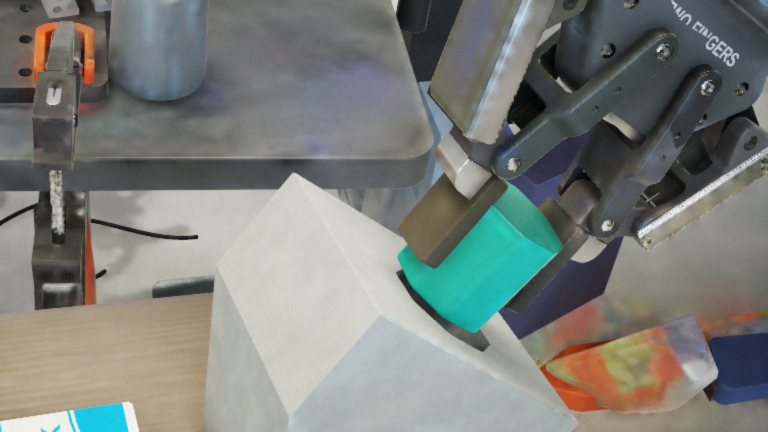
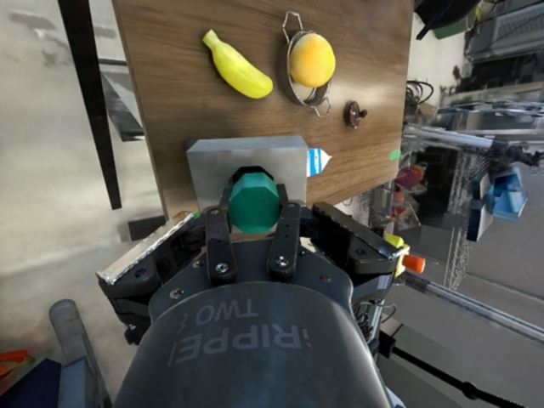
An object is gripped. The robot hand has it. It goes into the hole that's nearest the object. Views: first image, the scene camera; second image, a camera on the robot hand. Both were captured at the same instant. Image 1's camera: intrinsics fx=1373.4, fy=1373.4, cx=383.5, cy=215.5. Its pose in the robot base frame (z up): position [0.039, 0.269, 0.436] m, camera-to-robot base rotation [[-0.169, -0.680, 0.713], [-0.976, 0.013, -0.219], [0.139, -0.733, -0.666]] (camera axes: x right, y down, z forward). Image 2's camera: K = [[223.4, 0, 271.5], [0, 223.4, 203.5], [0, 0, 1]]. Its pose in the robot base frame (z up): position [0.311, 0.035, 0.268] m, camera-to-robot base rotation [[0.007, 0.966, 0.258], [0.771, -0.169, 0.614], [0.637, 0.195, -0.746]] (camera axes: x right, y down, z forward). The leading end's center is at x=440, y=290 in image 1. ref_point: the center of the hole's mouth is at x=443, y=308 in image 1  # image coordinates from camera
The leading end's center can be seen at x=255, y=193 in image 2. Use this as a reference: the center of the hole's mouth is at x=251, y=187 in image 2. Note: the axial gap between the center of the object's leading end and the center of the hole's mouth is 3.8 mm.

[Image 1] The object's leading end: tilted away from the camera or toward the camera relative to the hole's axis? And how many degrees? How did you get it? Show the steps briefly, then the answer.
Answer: Leading end at x=440, y=290
30 mm back along its center line: x=500, y=230
If it were straight, that would be at x=498, y=225
The difference has a component of 1.4 px toward the camera
At about 0.48 px/mm, that's 1.4 / 0.48 = 2.9 mm
Its tail end leans asin(2.9 / 30) = 6° that way, so its leading end points away from the camera
=> Away, 6°
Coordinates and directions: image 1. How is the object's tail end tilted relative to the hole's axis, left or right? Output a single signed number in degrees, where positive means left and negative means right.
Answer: -3
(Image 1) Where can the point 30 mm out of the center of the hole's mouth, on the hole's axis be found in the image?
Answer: x=501, y=244
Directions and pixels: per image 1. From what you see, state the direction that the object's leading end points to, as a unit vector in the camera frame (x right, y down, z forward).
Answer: [-0.65, 0.69, 0.31]
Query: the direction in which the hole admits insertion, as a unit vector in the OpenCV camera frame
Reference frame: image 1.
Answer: [-0.64, 0.74, 0.21]
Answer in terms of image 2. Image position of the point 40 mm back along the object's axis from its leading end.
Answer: x=255, y=212
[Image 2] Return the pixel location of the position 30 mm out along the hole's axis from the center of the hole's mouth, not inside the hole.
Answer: x=250, y=203
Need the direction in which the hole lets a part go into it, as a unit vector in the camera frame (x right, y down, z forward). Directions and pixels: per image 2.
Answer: [-0.04, -0.48, 0.87]
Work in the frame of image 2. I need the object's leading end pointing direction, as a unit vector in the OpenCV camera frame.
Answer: [-0.06, -0.39, 0.92]
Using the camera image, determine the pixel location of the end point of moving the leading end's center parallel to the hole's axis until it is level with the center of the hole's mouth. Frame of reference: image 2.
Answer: x=255, y=191
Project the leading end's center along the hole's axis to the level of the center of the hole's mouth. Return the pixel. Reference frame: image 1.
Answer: x=433, y=298
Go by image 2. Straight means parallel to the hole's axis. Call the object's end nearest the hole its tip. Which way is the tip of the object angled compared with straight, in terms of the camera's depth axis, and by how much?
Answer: Away from the camera, 6°
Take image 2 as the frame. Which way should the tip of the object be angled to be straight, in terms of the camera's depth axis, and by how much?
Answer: Toward the camera, 6°
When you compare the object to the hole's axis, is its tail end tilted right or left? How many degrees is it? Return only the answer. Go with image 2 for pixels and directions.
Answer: Right, 1°
